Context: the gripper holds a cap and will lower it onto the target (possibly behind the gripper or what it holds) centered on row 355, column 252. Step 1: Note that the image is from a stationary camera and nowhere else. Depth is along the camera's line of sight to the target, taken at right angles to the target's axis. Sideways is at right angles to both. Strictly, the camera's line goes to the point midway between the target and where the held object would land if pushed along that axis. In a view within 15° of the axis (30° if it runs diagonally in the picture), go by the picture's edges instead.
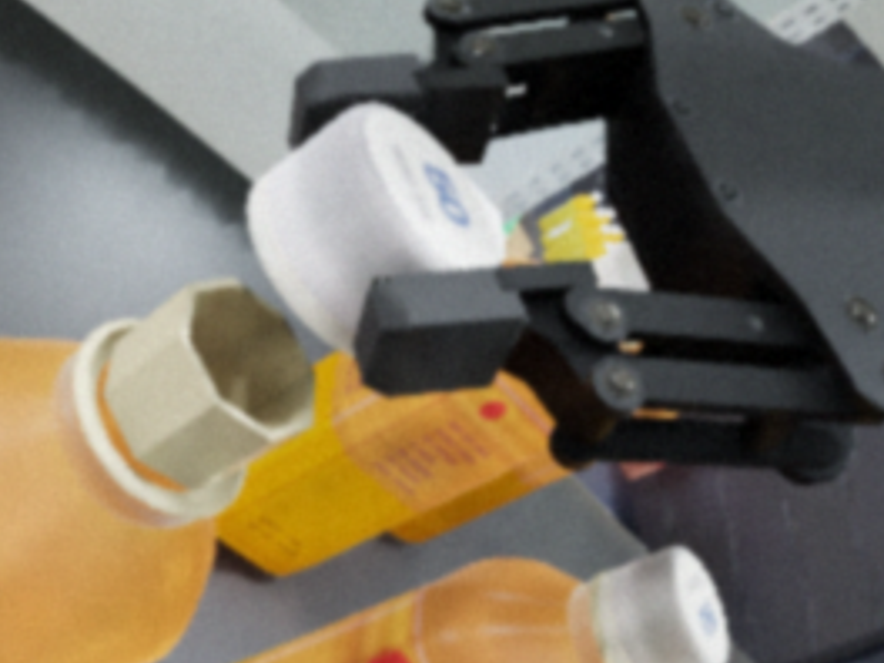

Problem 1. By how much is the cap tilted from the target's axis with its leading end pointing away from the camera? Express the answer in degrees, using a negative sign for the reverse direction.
0
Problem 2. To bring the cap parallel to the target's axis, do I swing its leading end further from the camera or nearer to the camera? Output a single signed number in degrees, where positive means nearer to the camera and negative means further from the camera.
0
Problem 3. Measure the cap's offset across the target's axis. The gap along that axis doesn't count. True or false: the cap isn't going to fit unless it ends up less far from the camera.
True
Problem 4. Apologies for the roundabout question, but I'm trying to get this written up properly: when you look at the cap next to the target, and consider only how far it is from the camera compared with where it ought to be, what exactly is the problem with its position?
It's too far from the camera
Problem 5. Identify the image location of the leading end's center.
[328, 265]
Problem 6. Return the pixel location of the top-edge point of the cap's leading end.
[263, 177]
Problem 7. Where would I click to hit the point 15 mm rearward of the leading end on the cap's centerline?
[404, 211]
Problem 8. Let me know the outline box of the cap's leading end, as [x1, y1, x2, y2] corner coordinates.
[245, 175, 401, 362]
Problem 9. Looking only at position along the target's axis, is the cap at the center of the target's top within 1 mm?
No
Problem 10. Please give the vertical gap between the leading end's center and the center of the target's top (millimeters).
9 mm
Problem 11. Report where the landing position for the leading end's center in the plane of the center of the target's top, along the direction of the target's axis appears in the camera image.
[283, 297]
